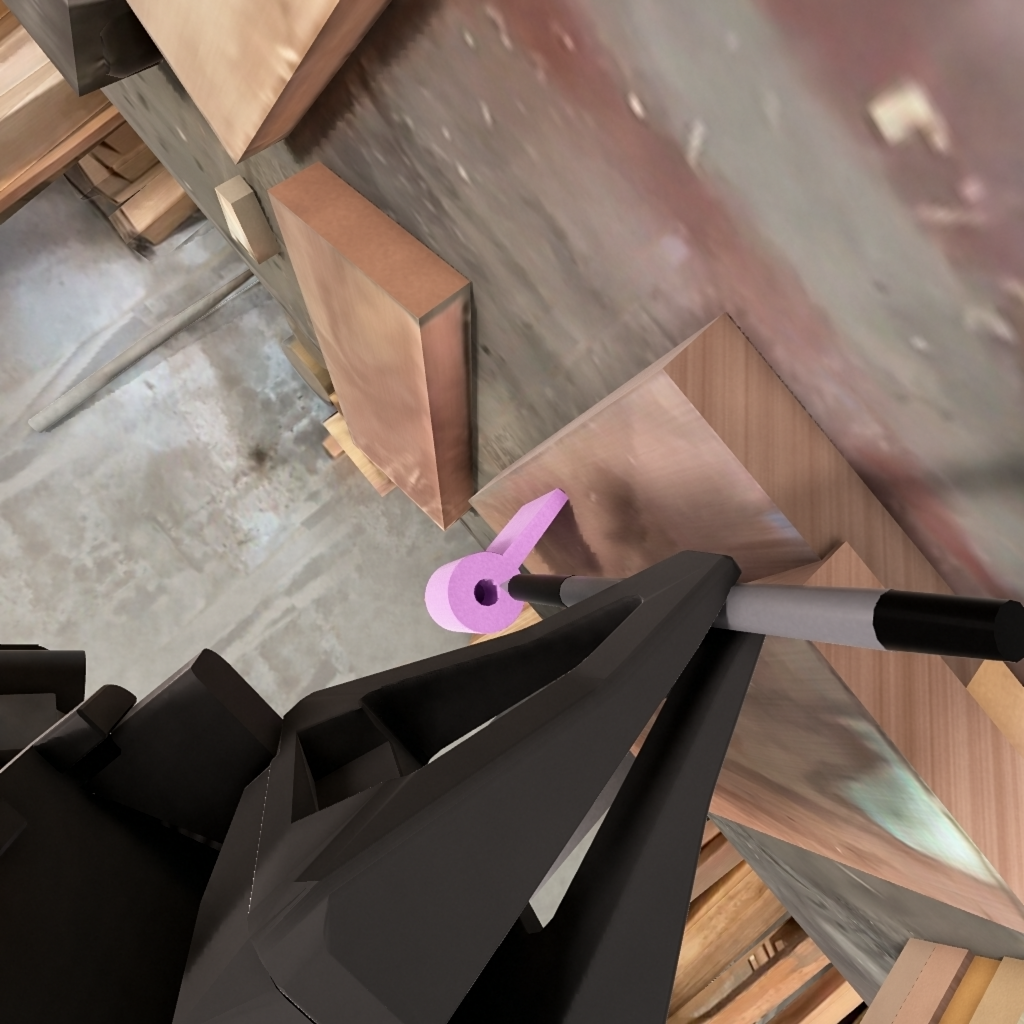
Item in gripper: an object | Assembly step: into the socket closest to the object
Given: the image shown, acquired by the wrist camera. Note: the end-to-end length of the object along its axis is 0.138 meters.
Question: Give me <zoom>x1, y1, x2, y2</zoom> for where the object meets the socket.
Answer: <zoom>460, 540, 560, 640</zoom>
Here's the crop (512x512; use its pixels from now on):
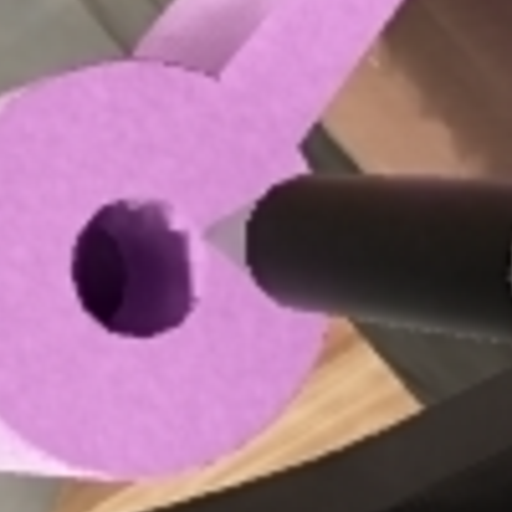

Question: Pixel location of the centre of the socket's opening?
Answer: (139, 267)

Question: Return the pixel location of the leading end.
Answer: (210, 234)

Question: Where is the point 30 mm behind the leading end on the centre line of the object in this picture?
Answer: (438, 254)

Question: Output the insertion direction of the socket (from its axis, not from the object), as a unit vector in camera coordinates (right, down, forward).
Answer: [-0.30, 0.15, 0.94]

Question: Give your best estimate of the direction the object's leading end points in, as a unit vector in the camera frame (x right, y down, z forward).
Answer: [-0.39, 0.07, 0.92]

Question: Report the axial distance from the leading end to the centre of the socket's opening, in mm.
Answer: 19 mm

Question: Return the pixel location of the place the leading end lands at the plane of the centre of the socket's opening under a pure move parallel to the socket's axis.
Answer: (123, 248)

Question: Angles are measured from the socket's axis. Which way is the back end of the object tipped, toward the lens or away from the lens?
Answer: Away from the lens

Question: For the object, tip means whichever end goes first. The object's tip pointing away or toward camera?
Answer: toward

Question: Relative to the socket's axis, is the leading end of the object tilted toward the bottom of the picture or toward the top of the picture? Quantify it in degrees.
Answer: up, 5°

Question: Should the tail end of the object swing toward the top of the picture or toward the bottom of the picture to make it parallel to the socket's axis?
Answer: up

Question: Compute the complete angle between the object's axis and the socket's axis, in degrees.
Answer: 7°
